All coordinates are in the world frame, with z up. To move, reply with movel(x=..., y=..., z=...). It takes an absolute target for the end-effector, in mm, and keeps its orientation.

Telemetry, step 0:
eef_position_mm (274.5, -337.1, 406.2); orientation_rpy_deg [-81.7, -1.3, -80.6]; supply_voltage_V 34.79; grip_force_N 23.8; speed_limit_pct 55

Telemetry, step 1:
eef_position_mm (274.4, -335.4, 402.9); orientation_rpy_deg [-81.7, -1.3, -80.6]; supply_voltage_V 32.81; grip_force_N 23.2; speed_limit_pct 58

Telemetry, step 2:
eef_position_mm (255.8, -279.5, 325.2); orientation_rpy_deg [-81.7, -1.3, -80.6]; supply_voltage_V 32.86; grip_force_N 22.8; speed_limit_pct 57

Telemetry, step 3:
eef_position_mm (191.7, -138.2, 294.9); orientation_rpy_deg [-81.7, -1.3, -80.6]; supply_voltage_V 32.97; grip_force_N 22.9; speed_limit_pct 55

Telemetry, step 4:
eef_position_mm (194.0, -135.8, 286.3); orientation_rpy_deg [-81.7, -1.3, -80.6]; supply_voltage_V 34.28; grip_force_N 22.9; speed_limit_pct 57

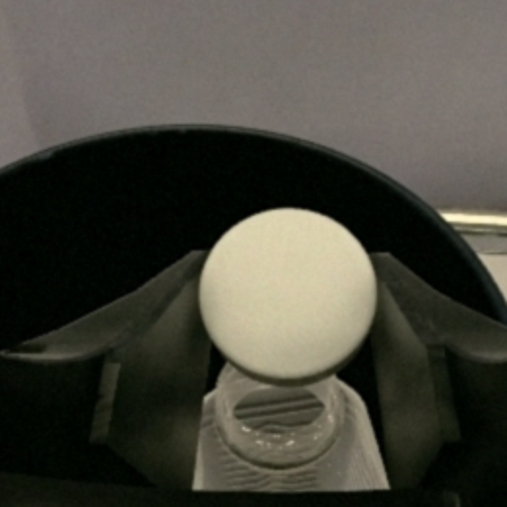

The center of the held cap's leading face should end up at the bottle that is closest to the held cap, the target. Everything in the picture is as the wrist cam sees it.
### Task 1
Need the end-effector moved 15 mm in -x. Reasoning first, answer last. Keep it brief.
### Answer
Now at (194.0, -135.8, 286.3)
Move by (-15.0, 0.0, 0.0)
x: 194.0 - 15.0 = 179.0
y: -135.8 + 0.0 = -135.8
z: 286.3 + 0.0 = 286.3
=> movel(x=179.0, y=-135.8, z=286.3)

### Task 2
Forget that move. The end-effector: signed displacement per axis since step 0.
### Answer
(-80.5, 201.3, -119.9)
